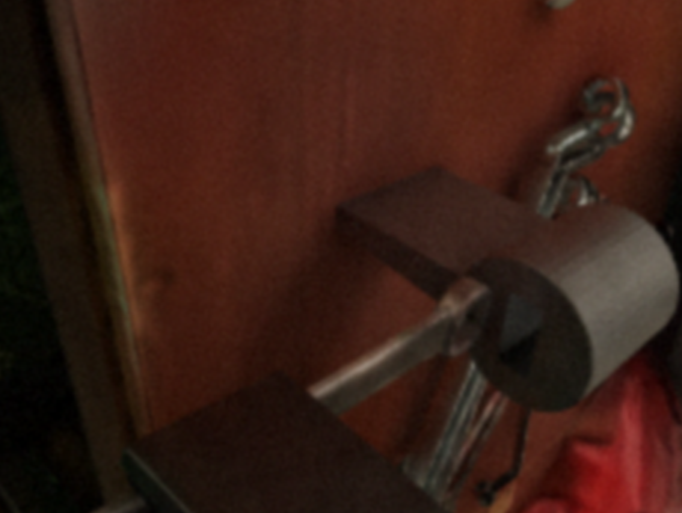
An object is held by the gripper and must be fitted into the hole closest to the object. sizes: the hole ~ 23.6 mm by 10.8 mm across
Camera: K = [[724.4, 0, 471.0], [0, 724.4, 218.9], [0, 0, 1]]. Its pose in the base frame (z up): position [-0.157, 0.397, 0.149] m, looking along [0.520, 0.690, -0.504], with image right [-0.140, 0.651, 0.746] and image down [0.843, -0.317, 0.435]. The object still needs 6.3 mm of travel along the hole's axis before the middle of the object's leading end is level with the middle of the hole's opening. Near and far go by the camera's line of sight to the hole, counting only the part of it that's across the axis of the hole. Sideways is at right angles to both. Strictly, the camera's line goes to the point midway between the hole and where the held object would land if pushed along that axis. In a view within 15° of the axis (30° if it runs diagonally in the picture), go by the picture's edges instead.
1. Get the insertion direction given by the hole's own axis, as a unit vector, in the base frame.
[0.00, 1.00, 0.00]

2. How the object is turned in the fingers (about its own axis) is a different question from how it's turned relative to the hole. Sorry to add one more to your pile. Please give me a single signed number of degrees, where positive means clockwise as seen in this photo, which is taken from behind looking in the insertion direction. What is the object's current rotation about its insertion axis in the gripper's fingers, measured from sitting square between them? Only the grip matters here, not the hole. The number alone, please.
-8

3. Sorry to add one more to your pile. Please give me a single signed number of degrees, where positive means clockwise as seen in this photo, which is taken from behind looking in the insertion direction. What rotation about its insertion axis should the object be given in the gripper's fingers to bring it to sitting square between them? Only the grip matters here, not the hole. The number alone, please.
8

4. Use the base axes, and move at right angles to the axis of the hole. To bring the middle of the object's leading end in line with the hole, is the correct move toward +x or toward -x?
+x

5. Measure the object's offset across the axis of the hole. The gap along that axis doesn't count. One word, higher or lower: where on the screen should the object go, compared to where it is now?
lower

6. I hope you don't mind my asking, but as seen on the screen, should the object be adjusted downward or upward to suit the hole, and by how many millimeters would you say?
Downward, 12.4 mm

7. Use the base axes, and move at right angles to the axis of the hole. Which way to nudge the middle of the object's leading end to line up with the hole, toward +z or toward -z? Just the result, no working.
+z

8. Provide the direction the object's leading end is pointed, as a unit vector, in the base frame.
[0.18, 0.97, -0.13]

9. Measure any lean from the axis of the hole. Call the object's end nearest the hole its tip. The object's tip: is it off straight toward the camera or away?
Away, by 13°.

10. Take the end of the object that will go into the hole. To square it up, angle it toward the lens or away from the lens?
Toward the lens
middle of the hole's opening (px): (519, 336)
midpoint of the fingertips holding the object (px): (197, 456)
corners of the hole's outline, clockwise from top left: (510, 291), (543, 311), (527, 380), (496, 359)
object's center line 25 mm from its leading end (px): (425, 338)
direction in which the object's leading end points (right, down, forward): [0.51, -0.21, 0.83]
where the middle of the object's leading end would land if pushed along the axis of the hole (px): (495, 295)
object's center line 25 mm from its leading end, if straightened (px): (412, 347)
